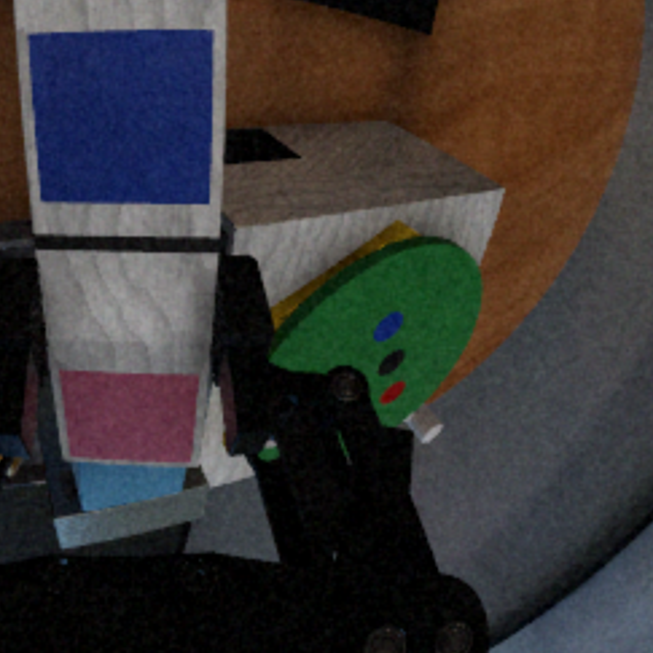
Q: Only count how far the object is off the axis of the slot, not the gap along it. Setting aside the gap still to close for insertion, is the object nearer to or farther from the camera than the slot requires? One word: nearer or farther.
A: nearer
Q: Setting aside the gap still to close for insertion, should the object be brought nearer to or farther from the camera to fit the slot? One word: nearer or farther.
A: farther
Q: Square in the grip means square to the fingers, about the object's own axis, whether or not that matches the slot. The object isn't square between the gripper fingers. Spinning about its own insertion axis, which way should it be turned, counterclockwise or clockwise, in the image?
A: counterclockwise
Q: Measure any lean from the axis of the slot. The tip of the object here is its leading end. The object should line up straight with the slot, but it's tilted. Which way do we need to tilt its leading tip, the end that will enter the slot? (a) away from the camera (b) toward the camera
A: a
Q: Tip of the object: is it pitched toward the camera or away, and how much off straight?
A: Toward, 4°
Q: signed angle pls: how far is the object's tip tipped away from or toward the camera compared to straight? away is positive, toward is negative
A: -4°
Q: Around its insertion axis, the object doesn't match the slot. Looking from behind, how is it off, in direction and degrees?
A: Clockwise by 19°
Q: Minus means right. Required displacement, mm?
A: 3.1 mm
